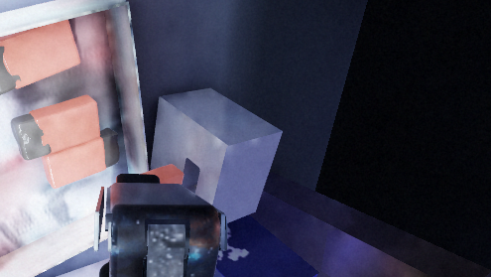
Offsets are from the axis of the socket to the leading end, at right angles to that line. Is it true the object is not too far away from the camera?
Yes
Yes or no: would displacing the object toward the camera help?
No
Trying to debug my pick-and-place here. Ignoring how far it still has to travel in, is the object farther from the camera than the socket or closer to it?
Closer
